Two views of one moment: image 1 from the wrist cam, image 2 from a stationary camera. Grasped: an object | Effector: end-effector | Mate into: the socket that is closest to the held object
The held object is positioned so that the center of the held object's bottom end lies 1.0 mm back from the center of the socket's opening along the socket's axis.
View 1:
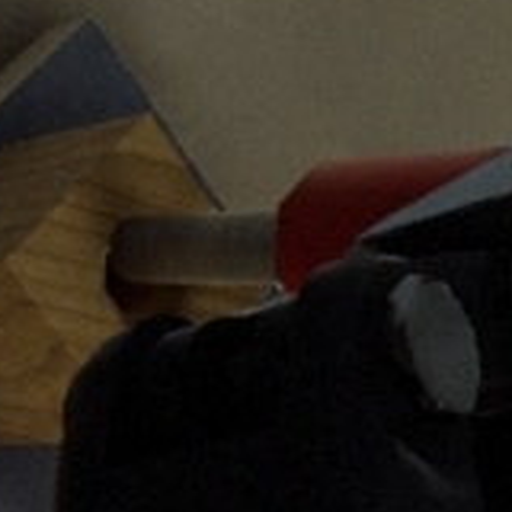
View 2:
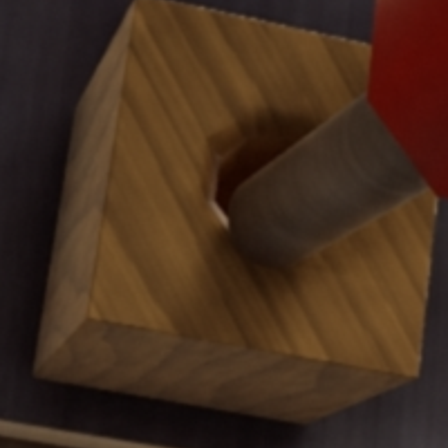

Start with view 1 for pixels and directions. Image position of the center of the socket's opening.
[145, 274]

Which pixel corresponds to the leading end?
[135, 248]

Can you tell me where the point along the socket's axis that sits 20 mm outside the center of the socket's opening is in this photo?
[246, 262]

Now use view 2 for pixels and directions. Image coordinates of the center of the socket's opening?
[277, 184]

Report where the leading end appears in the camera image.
[270, 222]

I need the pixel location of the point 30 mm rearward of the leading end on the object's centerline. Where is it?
[423, 124]

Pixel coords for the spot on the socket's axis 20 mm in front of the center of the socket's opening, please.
[348, 119]

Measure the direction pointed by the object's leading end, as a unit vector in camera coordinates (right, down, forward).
[-0.33, 0.21, 0.92]

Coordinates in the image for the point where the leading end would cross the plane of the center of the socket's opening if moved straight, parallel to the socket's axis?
[267, 225]

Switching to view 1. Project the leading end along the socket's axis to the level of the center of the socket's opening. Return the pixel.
[130, 249]

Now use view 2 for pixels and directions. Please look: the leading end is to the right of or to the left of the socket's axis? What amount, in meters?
Left, 0.0009 m

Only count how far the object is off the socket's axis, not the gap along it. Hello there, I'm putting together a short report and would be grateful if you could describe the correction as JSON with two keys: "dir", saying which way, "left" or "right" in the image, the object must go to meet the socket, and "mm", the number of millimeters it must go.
{"dir": "right", "mm": 0.9}

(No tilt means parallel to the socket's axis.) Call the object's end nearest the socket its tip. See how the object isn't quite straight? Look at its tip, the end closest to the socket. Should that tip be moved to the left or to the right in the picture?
Right

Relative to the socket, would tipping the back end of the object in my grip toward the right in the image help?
No

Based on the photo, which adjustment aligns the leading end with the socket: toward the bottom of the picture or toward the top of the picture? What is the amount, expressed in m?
Up, 0.0037 m

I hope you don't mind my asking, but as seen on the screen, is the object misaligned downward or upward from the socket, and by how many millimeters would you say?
Downward, 3.7 mm

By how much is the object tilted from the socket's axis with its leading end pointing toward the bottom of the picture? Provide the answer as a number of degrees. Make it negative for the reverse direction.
0
